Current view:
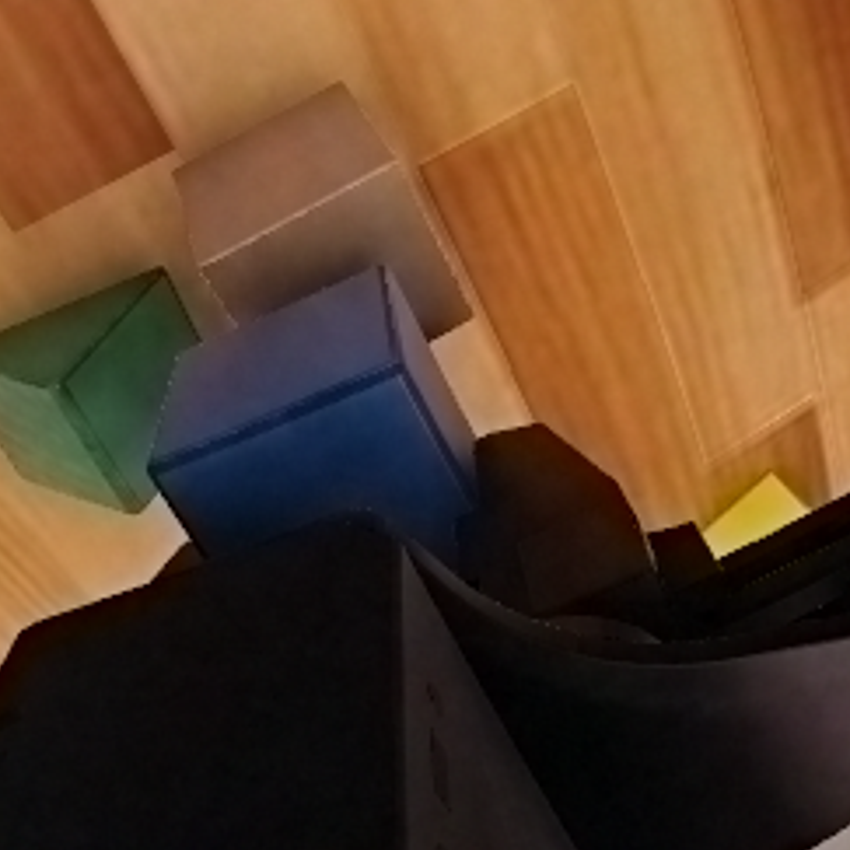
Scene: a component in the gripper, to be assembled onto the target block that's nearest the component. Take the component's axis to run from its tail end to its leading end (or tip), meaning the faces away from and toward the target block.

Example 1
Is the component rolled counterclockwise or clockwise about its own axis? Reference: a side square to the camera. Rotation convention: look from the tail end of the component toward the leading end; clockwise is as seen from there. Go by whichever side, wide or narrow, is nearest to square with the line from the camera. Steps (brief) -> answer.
Across its leading end, its midline runs from [286, 534] to [485, 451]
Square to the camera, that would run from [274, 504] to [493, 483]
So it's rolled about 20° counterclockwise
Final answer: Counterclockwise
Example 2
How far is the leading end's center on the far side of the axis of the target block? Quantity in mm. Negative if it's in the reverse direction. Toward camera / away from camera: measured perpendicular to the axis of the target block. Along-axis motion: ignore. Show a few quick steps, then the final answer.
Leading end at [384, 495], target block at [345, 296]
Gap along the axis ≈ 18.3 mm
Pushed straight on, it lands at [347, 411]
Its miss has a component of 106.2 px away from the camera
Scale that way ≈ 5.61 px/mm
Offset = 106.2 / 5.61 = 18.9 mm
Final answer: 18.9
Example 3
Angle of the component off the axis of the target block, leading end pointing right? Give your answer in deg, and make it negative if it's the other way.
9
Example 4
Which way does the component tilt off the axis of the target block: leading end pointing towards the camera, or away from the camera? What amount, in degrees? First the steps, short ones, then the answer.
Leading end at [384, 495]
10 mm back along its center line: [388, 537]
If it were straight, that would be at [407, 546]
The difference has a component of 13.4 px towards the camera
At about 5.28 px/mm, that's 13.4 / 5.28 = 2.5 mm
Its tail end leans asin(2.5 / 10) = 14° that way, so its leading end points away from the camera
Final answer: Away, 14°
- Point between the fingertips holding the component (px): [402, 549]
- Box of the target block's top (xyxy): [193, 156, 481, 420]
